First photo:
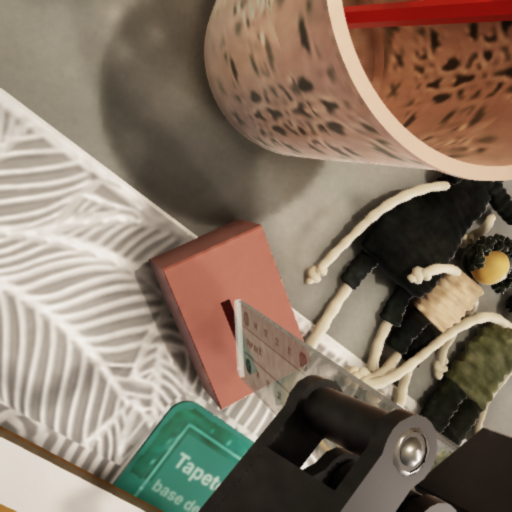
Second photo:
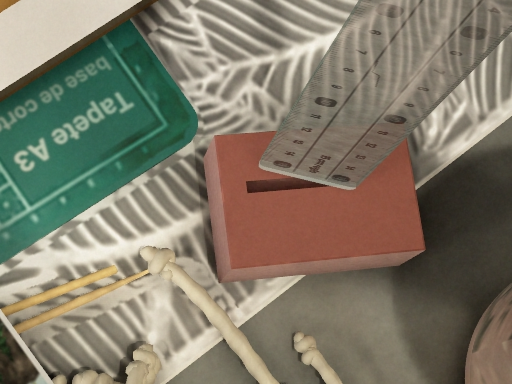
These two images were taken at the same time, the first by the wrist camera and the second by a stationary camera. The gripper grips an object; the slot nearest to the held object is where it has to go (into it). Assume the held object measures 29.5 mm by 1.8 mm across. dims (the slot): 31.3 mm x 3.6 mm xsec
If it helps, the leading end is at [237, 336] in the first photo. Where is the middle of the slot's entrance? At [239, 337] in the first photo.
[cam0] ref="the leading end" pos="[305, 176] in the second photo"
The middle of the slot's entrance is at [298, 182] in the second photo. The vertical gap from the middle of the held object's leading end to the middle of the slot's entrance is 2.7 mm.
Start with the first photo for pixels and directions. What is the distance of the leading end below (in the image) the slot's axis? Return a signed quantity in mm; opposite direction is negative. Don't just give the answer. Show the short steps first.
Leading end at [237, 336], slot at [239, 337]
Gap along the axis ≈ 2.7 mm
Pushed straight in, it lands at [235, 334]
Its miss has a component of 3.4 px toward the top of the picture
Scale that way ≈ 2.58 px/mm
Offset = 3.4 / 2.58 = 1.3 mm
Answer: -1.3
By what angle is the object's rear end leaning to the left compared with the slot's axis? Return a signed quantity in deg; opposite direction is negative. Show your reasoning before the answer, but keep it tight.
Leading end at [237, 336]
30 mm back along its center line: [265, 360]
If it were straight, that would be at [267, 360]
The difference has a component of 2.2 px to the left
At about 2.87 px/mm, that's 2.2 / 2.87 = 0.8 mm
Its rear end leans asin(0.8 / 30) = 2° that way, so its leading end points to the right
Answer: +2
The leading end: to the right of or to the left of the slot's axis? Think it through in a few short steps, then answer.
Leading end at [237, 336], slot at [239, 337]
Gap along the axis ≈ 2.7 mm
Pushed straight in, it lands at [235, 334]
Its miss has a component of 4.0 px to the left
Scale that way ≈ 2.53 px/mm
Offset = 4.0 / 2.53 = 1.6 mm
Answer: left
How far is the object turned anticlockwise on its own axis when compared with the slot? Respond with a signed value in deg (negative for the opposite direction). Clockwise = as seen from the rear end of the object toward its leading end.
-19
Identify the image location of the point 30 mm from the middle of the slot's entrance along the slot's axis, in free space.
[269, 361]
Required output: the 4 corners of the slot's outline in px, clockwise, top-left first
[220, 303], [229, 298], [257, 371], [249, 375]
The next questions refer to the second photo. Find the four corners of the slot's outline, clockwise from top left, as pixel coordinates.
[245, 181], [347, 172], [349, 184], [247, 193]
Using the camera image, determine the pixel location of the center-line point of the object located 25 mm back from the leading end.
[326, 150]
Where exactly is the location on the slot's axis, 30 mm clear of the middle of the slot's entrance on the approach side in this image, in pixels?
[322, 154]
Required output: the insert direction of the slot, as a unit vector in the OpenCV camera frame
[-0.18, 0.25, 0.95]
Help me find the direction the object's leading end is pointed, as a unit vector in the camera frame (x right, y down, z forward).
[-0.18, 0.27, 0.95]
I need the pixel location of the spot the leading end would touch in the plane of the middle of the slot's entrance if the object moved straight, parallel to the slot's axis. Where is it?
[303, 179]
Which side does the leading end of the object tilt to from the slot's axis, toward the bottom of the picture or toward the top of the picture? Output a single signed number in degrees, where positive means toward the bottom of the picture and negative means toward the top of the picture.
+1
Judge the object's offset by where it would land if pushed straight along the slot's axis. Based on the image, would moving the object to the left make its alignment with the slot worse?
No
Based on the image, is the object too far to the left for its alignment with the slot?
No
